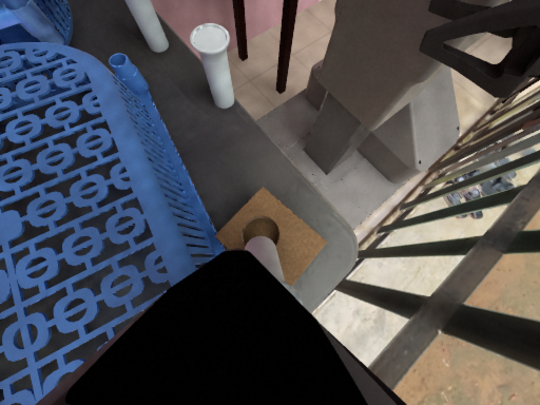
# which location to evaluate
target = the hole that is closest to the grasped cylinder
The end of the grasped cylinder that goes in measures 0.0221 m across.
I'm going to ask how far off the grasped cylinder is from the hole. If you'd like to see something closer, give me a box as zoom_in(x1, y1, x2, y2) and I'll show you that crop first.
zoom_in(220, 210, 330, 320)
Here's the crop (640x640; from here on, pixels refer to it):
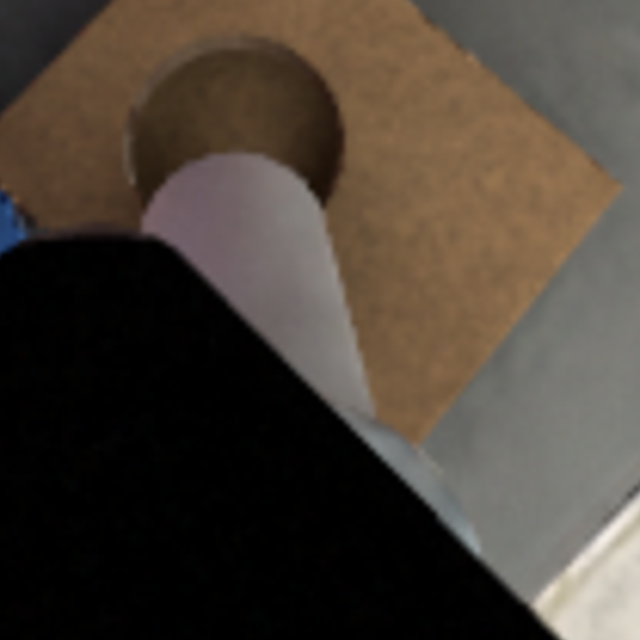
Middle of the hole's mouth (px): (234, 141)
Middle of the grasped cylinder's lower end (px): (233, 239)
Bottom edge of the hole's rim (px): (233, 255)
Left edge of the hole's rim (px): (123, 140)
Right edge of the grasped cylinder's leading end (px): (325, 239)
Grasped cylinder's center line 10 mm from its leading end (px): (235, 274)
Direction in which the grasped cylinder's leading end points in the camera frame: [-0.06, -0.14, 0.99]

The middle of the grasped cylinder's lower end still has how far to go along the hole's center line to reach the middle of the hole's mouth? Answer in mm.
Unclear when looking along the axis: about 0 to 15 mm. A side view would settle it.
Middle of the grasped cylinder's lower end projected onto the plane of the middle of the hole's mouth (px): (233, 241)
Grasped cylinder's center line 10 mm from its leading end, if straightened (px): (233, 236)

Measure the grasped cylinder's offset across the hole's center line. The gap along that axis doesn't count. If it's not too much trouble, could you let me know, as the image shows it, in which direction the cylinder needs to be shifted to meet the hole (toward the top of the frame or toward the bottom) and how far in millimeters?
Toward the top of the frame, 12.5 mm

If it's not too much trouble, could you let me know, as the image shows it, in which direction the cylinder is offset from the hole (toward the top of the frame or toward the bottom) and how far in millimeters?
Toward the bottom of the frame, 12.5 mm

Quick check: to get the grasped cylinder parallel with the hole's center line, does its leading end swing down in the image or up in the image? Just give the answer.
Down
